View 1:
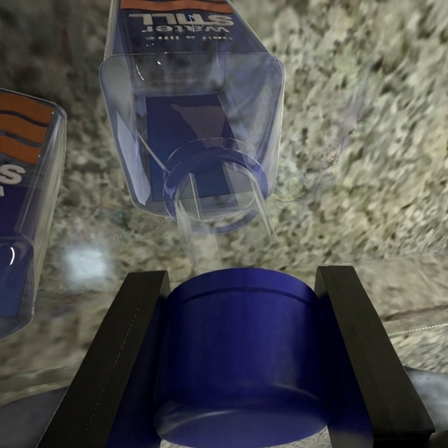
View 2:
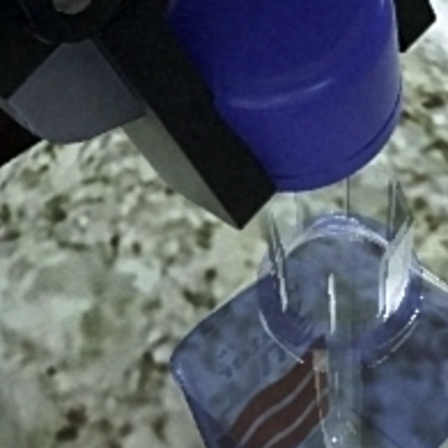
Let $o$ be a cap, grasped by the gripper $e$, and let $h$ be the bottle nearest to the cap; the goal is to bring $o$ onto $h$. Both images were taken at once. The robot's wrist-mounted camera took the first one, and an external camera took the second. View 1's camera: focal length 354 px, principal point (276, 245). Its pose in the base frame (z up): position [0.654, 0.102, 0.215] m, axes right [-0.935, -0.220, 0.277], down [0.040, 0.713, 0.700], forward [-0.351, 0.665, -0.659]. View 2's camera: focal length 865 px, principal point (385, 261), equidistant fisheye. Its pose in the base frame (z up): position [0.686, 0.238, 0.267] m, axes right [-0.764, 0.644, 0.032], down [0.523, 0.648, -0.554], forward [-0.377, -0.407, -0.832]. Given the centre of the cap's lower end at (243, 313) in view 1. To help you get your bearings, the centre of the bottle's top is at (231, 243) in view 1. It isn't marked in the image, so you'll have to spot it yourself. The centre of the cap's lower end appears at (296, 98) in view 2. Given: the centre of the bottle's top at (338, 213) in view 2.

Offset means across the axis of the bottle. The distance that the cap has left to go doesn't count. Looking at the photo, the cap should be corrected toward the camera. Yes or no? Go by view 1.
No
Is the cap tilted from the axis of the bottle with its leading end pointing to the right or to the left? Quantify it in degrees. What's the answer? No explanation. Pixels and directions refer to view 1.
right, 13°
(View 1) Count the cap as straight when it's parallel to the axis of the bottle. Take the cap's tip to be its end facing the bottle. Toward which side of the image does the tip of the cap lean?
Right
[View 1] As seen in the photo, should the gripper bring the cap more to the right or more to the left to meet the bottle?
It should bring it more to the right.
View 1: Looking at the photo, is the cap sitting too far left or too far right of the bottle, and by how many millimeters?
Too far left, 1.6 mm
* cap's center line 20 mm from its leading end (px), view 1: (243, 417)
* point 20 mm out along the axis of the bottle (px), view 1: (248, 303)
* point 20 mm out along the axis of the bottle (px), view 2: (337, 134)
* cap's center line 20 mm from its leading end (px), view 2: (274, 15)
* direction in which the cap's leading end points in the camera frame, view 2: [0.06, 0.38, 0.92]
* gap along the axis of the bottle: 26.0 mm
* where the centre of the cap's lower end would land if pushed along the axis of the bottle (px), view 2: (304, 204)
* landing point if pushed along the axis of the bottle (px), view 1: (221, 229)
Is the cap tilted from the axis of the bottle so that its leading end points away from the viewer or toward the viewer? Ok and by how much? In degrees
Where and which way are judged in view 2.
away, 11°
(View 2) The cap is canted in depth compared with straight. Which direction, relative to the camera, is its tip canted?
Away from the camera
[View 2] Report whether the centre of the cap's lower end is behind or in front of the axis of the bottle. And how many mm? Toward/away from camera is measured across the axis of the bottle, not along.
behind, 2.3 mm
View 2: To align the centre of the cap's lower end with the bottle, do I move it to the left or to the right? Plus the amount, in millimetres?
right, 5.8 mm
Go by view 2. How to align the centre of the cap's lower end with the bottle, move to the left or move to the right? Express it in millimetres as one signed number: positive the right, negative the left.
+5.8
